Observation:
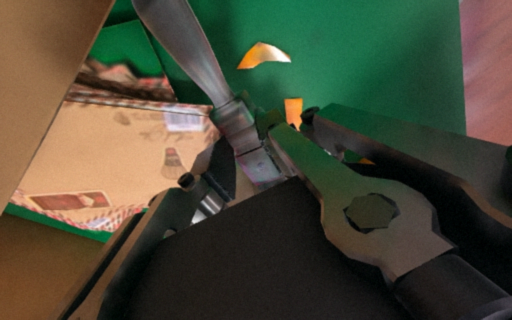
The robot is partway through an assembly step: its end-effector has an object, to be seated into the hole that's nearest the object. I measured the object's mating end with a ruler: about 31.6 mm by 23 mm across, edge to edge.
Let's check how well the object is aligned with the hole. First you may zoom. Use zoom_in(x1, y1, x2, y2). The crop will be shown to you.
zoom_in(120, 60, 350, 290)
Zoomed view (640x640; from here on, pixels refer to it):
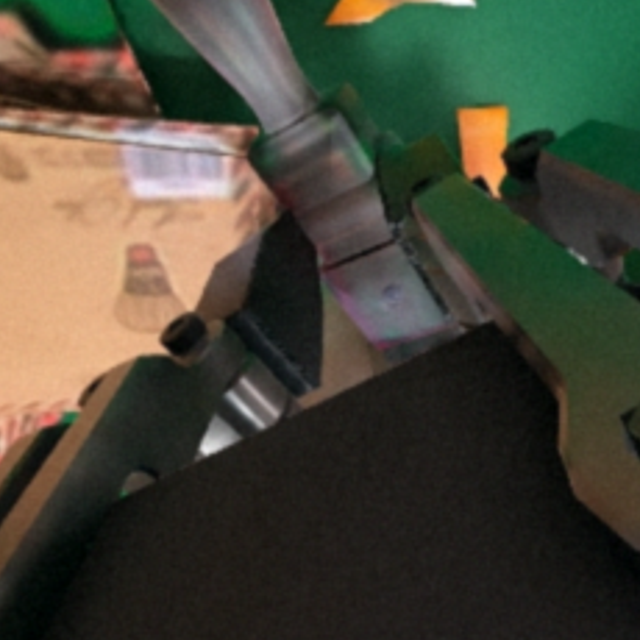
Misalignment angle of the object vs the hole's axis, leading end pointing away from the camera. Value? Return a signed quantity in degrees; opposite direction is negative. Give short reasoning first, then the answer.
Leading end at (426, 310)
50 mm back along its center line: (334, 173)
If it were straight, that would be at (335, 177)
The difference has a component of 4.5 px farther from the camera
At about 1.53 px/mm, that's 4.5 / 1.53 = 2.9 mm
Its back end leans asin(2.9 / 50) = 3° that way, so its leading end points closer to the camera
Answer: -3
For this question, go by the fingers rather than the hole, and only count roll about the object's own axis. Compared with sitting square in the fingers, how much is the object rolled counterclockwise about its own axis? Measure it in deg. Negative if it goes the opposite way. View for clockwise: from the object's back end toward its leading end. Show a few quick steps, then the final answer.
Across its leading end, its midline runs from (380, 325) to (475, 293)
Square in the fingers, that would run from (380, 333) to (473, 286)
So it's rolled about 13° clockwise
Answer: -13
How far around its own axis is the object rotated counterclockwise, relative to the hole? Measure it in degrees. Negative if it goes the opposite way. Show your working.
Across its leading end, its midline runs from (380, 325) to (475, 293)
Matched to the hole, that would run from (381, 334) to (473, 285)
So it's rolled about 15° clockwise
Answer: -15
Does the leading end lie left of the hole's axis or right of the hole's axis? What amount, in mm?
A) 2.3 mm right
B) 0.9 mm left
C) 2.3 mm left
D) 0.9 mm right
C
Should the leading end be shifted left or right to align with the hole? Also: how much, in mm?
Right, 2.3 mm
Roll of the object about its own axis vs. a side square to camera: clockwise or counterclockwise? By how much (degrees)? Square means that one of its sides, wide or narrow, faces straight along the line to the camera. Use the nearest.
Clockwise, 24°
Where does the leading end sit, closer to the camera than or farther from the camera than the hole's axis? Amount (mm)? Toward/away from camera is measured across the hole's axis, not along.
Closer, 2.2 mm
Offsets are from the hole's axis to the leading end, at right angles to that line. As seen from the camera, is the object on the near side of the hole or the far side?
near
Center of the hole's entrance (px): (432, 305)
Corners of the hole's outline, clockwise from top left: (373, 305), (473, 251), (504, 305), (386, 366)
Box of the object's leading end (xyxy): [376, 269, 477, 353]
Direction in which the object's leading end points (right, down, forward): [0.50, 0.71, 0.50]
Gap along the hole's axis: 1.6 mm
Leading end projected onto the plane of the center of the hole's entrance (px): (428, 313)
